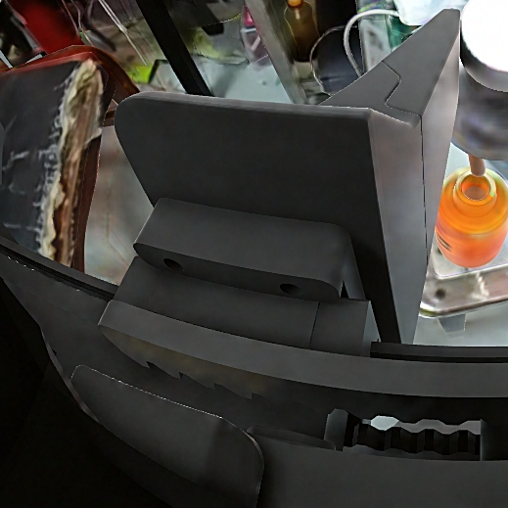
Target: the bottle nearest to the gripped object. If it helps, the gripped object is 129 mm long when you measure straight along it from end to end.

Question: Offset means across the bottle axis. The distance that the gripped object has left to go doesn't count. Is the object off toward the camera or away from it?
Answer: toward

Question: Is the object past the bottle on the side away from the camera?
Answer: No

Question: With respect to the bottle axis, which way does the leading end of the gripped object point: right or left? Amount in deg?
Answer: 1 degree left

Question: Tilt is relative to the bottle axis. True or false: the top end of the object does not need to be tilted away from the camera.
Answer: False

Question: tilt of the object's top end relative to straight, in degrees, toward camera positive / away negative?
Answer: +9°
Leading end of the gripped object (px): (478, 170)
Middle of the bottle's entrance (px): (475, 186)
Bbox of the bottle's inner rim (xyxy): [461, 173, 490, 199]
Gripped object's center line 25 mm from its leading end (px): (480, 155)
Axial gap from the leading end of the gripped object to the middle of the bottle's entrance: 27.2 mm
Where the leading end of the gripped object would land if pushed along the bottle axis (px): (475, 191)
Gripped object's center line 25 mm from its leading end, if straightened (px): (480, 147)
